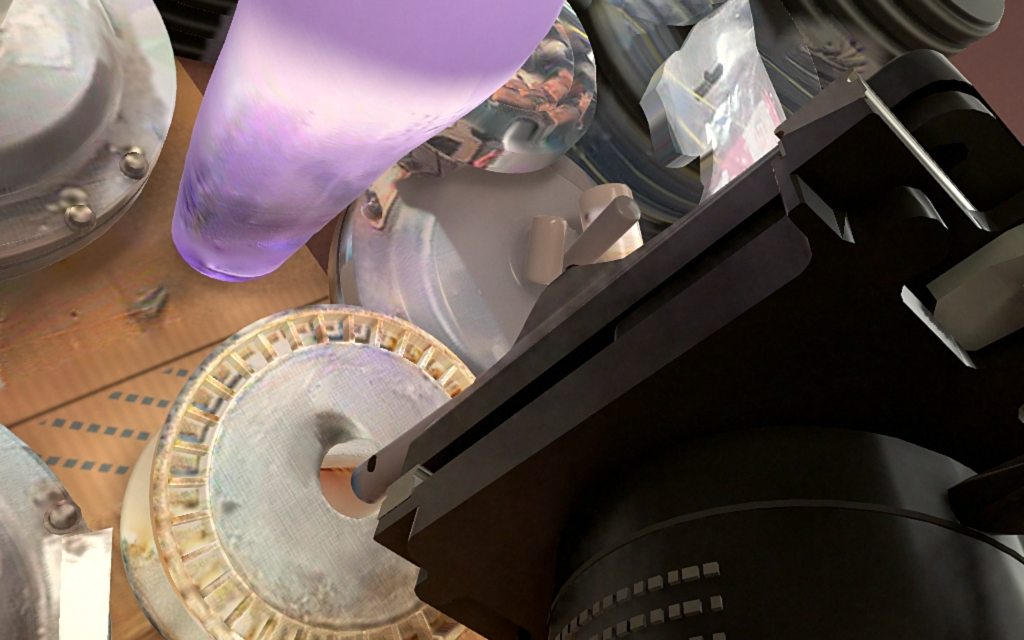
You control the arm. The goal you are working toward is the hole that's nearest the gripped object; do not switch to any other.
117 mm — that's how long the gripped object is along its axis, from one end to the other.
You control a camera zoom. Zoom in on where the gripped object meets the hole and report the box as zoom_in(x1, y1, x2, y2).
zoom_in(270, 390, 460, 580)
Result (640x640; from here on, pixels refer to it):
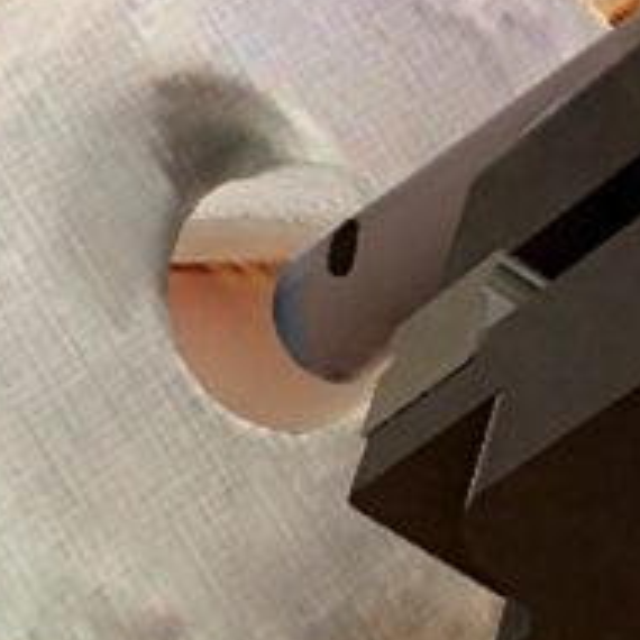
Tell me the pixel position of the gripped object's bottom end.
(332, 317)
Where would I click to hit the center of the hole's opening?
(299, 294)
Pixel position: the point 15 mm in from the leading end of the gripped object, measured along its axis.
(412, 263)
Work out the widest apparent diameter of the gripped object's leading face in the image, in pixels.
141 px
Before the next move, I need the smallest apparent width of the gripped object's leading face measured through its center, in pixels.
117 px
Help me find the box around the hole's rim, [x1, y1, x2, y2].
[166, 160, 425, 433]
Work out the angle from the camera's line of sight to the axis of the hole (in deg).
23.8°
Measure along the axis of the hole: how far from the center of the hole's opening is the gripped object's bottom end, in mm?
3.2 mm
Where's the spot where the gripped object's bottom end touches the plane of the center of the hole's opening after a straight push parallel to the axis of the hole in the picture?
(320, 323)
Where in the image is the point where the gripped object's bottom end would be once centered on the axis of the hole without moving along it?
(311, 288)
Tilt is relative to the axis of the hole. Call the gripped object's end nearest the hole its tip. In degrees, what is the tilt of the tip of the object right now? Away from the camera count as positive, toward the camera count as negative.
-11.7°
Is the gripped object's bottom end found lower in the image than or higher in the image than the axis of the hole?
Lower
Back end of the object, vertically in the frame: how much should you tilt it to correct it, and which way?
5.4°, down
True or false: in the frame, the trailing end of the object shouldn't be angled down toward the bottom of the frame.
False
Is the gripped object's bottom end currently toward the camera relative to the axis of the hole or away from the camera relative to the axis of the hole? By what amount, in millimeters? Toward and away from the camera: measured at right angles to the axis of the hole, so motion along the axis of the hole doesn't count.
Away, 0.8 mm
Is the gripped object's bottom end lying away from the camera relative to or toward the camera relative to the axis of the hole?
Away
